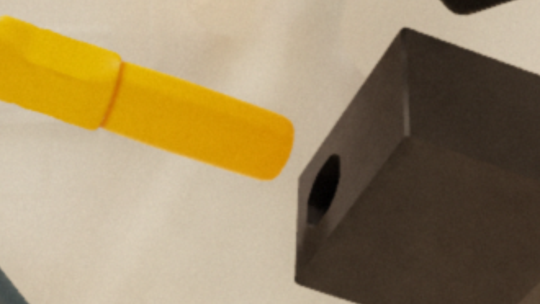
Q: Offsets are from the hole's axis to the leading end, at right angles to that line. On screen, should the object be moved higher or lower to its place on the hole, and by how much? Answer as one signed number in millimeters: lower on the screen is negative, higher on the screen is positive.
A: -4 mm
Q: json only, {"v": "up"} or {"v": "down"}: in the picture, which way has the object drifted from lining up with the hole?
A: {"v": "up"}
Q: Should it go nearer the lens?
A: Yes
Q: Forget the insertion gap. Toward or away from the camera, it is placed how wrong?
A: Too far away from the camera
